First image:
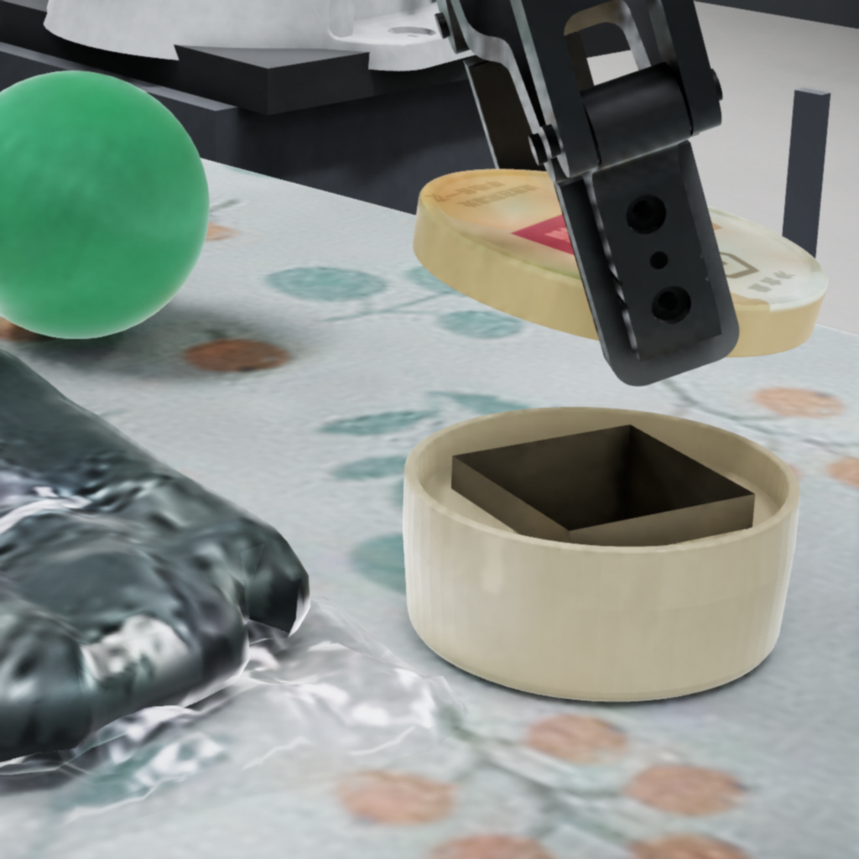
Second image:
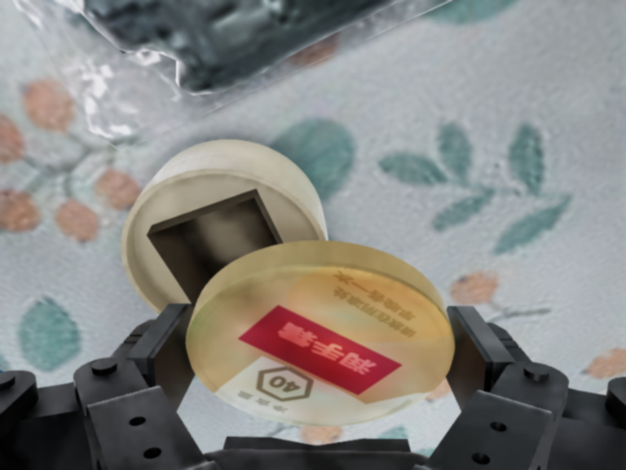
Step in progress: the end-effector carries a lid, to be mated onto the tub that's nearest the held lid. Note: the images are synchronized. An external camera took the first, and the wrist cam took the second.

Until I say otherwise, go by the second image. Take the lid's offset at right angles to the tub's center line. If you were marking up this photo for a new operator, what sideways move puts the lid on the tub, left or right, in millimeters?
Left, 31.4 mm

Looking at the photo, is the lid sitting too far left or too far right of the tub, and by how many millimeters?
Too far right, 31.4 mm

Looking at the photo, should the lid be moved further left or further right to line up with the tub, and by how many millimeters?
Further left, 31.4 mm

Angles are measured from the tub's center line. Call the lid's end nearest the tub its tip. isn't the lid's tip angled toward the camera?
yes

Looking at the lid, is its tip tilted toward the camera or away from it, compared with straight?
toward

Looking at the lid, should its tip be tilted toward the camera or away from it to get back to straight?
away

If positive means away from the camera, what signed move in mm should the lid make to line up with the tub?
-3.5 mm

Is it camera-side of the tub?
No.

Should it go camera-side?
Yes.
